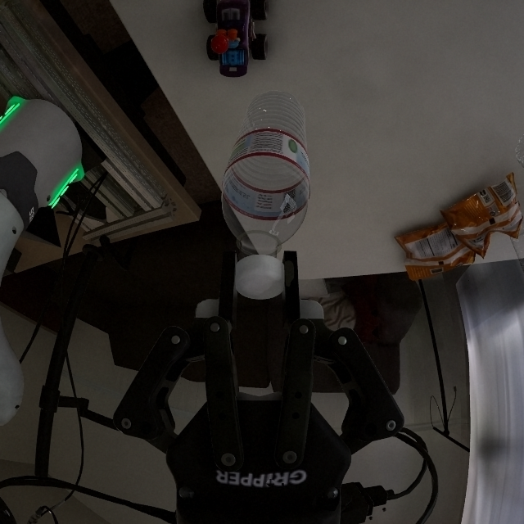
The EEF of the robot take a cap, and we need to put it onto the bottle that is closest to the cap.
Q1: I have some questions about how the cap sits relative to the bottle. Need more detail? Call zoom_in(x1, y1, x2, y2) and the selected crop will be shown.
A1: zoom_in(210, 230, 310, 330)
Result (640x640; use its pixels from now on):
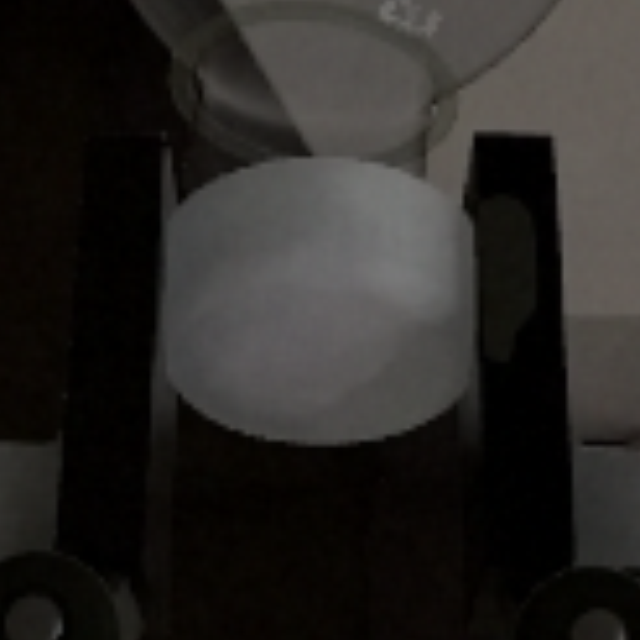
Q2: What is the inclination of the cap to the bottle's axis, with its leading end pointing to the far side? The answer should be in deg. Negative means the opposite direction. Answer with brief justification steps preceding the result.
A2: If it were straight, the cap would be seen about 60° from end-on
It's seen about 54° from end-on
Its back end leans 60 - 54 = 6° to the near side, so its leading end points to the far side
Final answer: 6
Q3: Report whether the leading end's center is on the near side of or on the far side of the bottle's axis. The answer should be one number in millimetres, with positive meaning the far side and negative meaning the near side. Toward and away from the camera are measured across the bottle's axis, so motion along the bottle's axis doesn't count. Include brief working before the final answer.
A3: Leading end at [320, 256], bottle at [301, 186]
Gap along the axis ≈ 8.8 mm
Pushed straight on, it lands at [330, 172]
Its miss has a component of 17.9 px to the near side
Scale that way ≈ 5.87 px/mm
Offset = 17.9 / 5.87 = 3.0 mm
Final answer: -3.0
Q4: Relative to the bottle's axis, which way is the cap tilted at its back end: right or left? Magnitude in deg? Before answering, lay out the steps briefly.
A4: Leading end at [320, 256]
10 mm back along its center line: [319, 353]
If it were straight, that would be at [308, 359]
The difference has a component of 9.3 px right
At about 11.8 px/mm, that's 9.3 / 11.8 = 0.8 mm
Its back end leans asin(0.8 / 10) = 5° that way, so its leading end points left
Final answer: 5 deg right
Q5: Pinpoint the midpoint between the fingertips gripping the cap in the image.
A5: [321, 198]
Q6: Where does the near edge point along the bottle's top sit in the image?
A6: [309, 117]
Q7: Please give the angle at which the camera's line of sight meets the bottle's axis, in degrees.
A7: 58
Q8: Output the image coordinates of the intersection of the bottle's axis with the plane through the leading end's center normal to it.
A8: [291, 270]
